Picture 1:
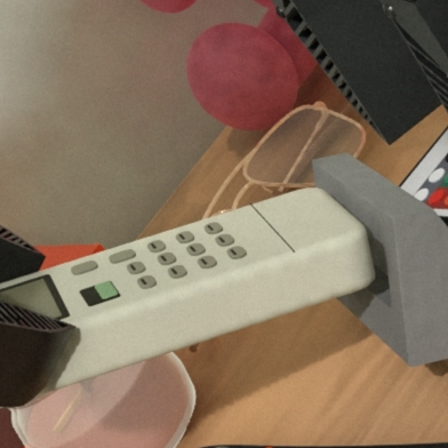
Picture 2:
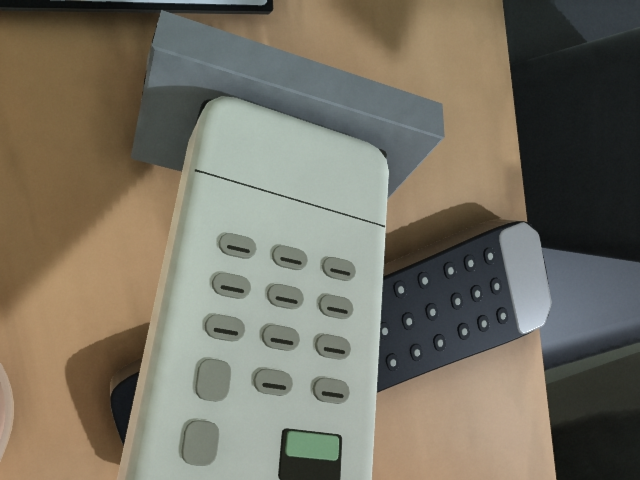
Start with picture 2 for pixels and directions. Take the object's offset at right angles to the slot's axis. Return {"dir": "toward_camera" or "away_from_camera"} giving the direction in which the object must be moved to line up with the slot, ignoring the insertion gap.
{"dir": "away_from_camera"}
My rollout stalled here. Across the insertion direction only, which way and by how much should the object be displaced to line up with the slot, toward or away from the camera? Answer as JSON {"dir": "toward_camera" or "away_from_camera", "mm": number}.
{"dir": "away_from_camera", "mm": 8.6}
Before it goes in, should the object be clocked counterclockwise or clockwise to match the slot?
counterclockwise
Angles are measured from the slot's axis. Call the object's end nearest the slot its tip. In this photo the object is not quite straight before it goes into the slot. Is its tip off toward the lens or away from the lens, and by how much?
Toward the lens, 6°
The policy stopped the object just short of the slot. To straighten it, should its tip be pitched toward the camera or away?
Its tip should be pitched away from the camera.
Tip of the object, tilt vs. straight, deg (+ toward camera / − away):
6°
